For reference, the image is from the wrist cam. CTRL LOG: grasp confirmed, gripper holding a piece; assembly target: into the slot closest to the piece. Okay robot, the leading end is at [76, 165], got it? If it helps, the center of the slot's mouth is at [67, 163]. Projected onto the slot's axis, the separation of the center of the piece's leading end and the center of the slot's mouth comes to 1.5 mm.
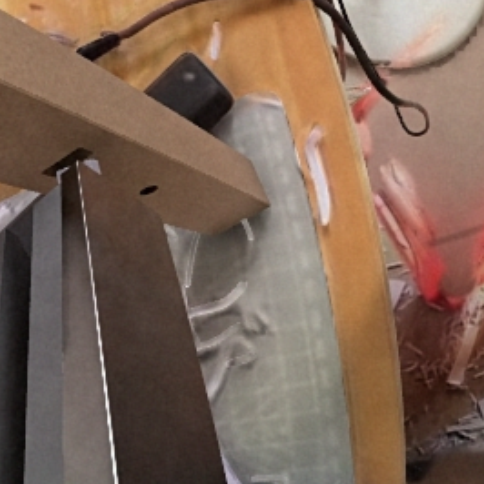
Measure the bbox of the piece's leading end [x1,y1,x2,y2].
[55, 158, 98, 171]
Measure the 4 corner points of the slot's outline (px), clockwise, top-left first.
[39, 173], [79, 147], [94, 152], [55, 177]
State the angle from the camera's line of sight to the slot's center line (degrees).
63°
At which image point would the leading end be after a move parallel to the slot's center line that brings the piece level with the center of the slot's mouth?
[74, 158]
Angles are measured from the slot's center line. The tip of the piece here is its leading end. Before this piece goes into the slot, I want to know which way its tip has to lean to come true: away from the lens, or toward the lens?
Away from the lens
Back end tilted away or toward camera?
away
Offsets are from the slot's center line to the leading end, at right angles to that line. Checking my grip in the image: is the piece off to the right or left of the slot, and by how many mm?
Right, 2 mm
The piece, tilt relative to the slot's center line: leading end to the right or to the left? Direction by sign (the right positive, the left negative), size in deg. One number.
+5
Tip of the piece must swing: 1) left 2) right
1
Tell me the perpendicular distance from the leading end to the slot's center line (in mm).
2 mm
